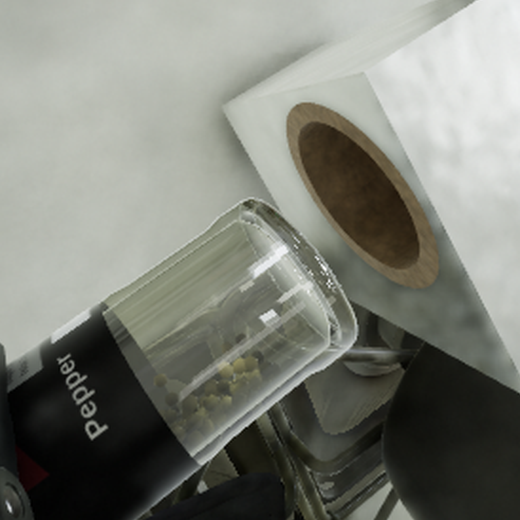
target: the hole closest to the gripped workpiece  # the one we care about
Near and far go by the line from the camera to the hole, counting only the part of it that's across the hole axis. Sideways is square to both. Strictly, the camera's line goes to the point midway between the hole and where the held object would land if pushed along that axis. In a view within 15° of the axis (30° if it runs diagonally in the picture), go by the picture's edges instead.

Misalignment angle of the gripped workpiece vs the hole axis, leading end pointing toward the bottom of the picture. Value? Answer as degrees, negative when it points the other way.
-1
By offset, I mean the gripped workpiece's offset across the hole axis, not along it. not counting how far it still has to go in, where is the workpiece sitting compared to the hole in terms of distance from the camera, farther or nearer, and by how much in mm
nearer, 5.1 mm
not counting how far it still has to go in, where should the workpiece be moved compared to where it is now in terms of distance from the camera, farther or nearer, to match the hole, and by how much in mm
farther, 5.1 mm
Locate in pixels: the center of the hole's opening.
(352, 196)
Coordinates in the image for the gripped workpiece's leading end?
(303, 264)
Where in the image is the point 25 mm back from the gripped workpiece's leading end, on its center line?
(220, 325)
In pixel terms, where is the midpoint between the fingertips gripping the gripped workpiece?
(12, 409)
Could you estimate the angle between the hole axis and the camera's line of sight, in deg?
69
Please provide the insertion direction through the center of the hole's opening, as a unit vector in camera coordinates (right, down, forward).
[0.82, -0.52, 0.24]
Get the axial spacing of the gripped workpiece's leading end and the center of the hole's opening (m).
0.0233
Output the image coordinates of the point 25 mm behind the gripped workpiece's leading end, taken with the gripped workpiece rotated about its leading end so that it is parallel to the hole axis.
(219, 324)
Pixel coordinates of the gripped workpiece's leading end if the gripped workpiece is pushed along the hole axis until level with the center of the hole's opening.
(374, 213)
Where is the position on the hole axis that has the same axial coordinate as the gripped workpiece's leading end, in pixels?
(283, 244)
